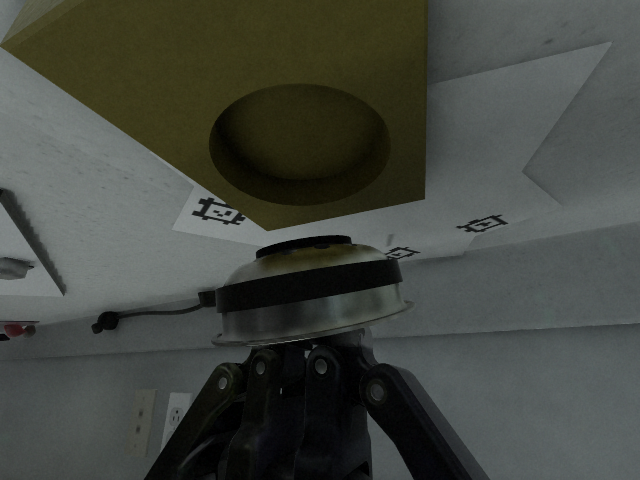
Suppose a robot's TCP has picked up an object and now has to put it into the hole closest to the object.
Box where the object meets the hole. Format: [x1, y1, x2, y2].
[60, 50, 440, 430]
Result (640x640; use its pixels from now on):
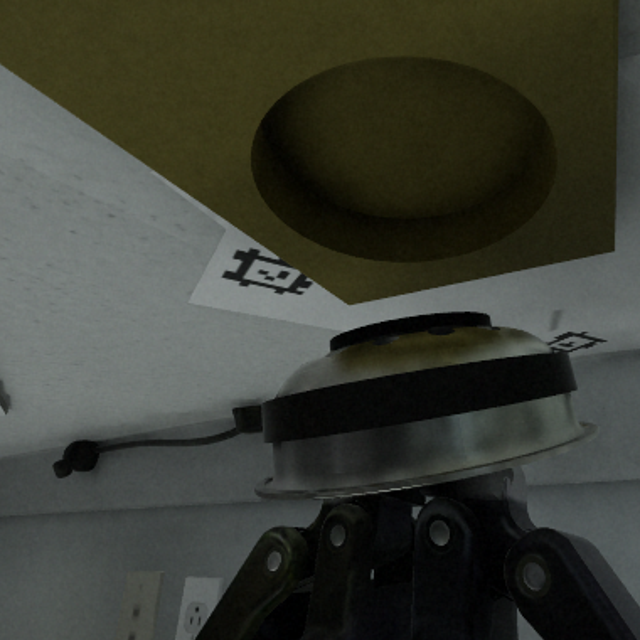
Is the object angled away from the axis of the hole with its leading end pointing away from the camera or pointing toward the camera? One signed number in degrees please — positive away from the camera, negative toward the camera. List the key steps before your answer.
If it were straight, the object would be seen about 70° from end-on
It's seen about 81° from end-on
Its rear end leans 81 - 70 = 11° away from the camera, so its leading end points toward the camera
So: -11
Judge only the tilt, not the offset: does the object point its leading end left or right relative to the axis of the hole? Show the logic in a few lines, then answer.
Leading end at (411, 331)
30 mm back along its center line: (429, 448)
If it were straight, that would be at (414, 450)
The difference has a component of 15.5 px right
At about 4.1 px/mm, that's 15.5 / 4.1 = 3.8 mm
Its rear end leans asin(3.8 / 30) = 7° that way, so its leading end points left
So: Left
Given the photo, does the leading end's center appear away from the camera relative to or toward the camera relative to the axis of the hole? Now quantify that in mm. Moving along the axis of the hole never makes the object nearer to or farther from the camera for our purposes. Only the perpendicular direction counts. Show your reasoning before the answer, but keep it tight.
Leading end at (411, 331), hole at (408, 190)
Gap along the axis ≈ 38.9 mm
Pushed straight in, it lands at (407, 207)
Its miss has a component of 17.2 px away from the camera
Scale that way ≈ 2.17 px/mm
Offset = 17.2 / 2.17 = 7.9 mm
So: Away, 7.9 mm
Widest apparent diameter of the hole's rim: 306 px
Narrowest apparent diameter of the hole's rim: 205 px
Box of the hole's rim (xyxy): [251, 57, 557, 262]
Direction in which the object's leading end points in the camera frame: [-0.16, -0.97, 0.17]
